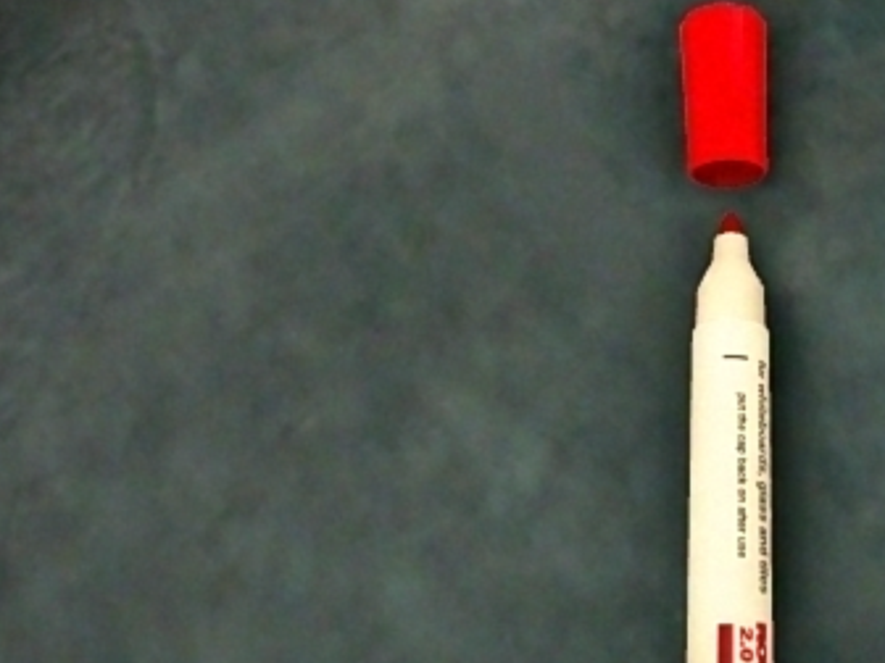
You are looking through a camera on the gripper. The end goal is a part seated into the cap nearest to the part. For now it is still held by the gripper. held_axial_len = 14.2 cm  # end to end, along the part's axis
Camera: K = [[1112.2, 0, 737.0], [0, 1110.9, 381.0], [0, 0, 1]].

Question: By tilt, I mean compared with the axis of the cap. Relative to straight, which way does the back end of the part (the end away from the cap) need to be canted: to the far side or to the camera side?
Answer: Far side

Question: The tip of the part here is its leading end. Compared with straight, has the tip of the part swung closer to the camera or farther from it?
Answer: farther

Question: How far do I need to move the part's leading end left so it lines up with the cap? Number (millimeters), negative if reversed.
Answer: +0.3

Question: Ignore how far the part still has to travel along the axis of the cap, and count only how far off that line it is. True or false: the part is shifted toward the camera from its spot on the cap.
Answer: False

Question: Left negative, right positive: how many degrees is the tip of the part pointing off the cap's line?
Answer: 2°

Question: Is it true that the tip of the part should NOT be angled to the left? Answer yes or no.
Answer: no
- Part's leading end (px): (731, 214)
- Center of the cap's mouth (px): (727, 173)
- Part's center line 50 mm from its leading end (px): (730, 453)
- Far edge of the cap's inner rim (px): (728, 185)
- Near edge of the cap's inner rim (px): (727, 160)
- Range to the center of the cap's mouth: 22.1 cm
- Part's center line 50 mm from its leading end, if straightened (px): (739, 464)
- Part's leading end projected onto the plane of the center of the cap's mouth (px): (729, 183)
